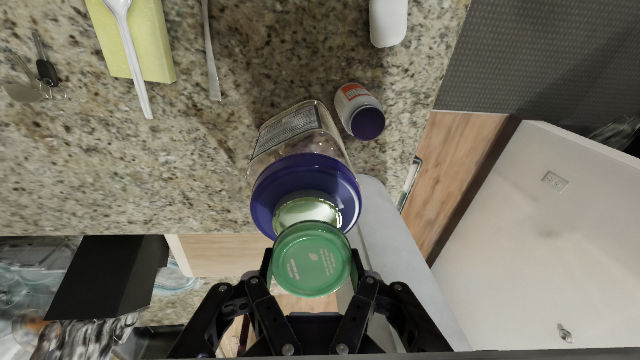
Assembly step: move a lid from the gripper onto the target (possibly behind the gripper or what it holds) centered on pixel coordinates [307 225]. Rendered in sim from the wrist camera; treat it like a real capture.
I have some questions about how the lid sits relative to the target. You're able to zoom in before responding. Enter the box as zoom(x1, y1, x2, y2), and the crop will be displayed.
zoom(230, 160, 370, 300)
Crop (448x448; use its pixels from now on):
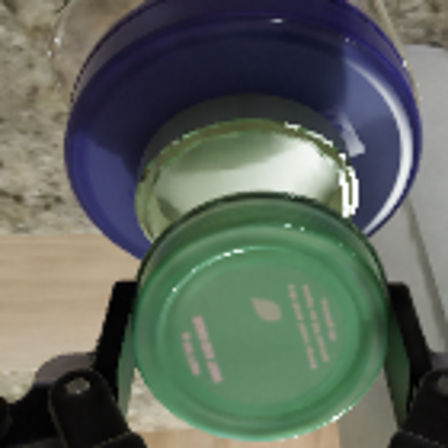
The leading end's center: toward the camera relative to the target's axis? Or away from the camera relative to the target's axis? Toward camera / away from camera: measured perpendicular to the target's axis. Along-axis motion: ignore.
Away
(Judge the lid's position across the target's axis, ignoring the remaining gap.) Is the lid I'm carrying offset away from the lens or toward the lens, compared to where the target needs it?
It's offset away from the lens.
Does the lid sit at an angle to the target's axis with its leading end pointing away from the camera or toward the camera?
Away
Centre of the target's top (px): (247, 208)
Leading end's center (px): (261, 305)
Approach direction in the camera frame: [-0.09, -0.57, 0.81]
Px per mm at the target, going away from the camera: 2.3
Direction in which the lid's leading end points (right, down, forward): [-0.05, -0.28, 0.96]
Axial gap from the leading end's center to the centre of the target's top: 25.8 mm
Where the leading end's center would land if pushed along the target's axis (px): (256, 235)
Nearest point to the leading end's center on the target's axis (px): (251, 278)
